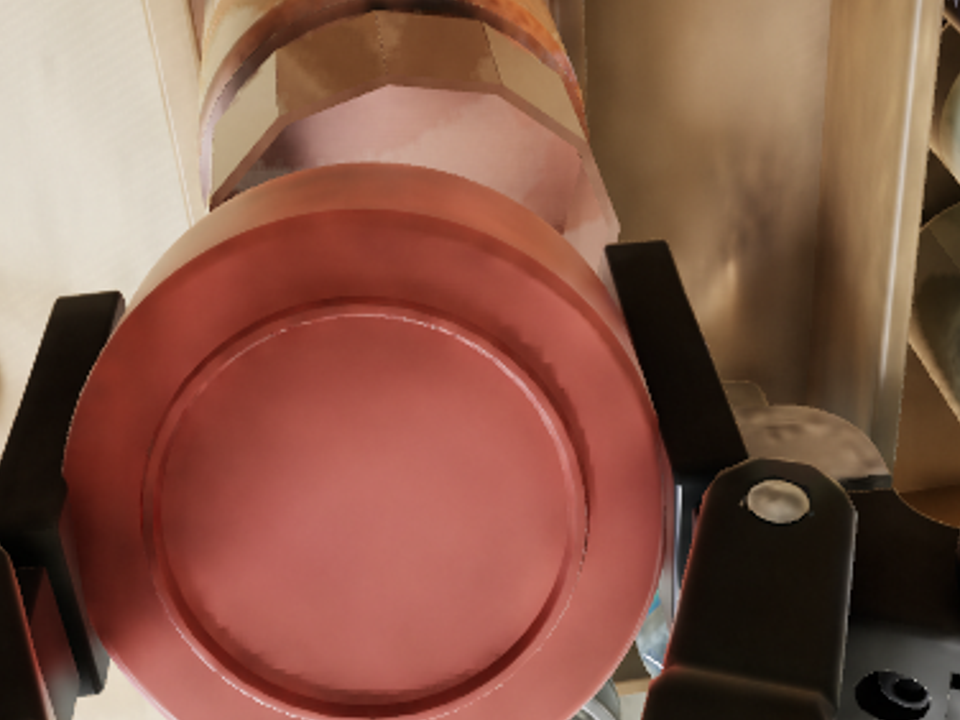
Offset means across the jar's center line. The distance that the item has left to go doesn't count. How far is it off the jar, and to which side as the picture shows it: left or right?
6.9 mm to the left

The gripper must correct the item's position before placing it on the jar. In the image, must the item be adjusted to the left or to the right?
To the right

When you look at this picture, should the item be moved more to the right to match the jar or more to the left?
right

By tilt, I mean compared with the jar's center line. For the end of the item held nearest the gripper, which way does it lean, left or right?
left

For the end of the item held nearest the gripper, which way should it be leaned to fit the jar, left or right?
right

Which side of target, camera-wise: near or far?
Far.

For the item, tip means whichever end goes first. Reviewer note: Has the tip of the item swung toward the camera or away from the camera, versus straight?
The tip has swung 22° away from the camera.
